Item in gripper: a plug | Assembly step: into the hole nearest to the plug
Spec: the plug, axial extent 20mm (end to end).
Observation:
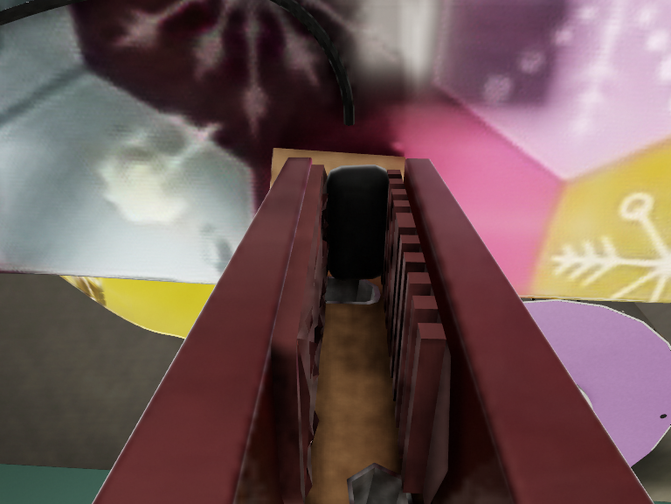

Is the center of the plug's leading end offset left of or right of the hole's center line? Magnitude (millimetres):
1.7 mm right
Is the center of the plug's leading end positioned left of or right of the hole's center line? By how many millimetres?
1.7 mm right
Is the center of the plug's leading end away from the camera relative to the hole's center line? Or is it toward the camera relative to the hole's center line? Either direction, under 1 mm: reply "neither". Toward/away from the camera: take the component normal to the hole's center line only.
neither
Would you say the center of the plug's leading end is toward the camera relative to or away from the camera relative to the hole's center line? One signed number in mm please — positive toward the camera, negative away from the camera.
-0.3
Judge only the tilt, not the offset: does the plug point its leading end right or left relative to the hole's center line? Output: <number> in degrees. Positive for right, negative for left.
+6
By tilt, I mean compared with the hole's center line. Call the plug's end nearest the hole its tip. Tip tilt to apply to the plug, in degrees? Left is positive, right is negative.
+6°
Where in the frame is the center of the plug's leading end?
[355, 275]
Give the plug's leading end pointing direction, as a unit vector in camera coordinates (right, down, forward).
[0.00, 0.85, 0.52]
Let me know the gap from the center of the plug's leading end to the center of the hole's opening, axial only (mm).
3.2
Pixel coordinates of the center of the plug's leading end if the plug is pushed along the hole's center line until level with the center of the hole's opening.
[353, 290]
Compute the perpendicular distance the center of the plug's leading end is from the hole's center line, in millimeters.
1.7
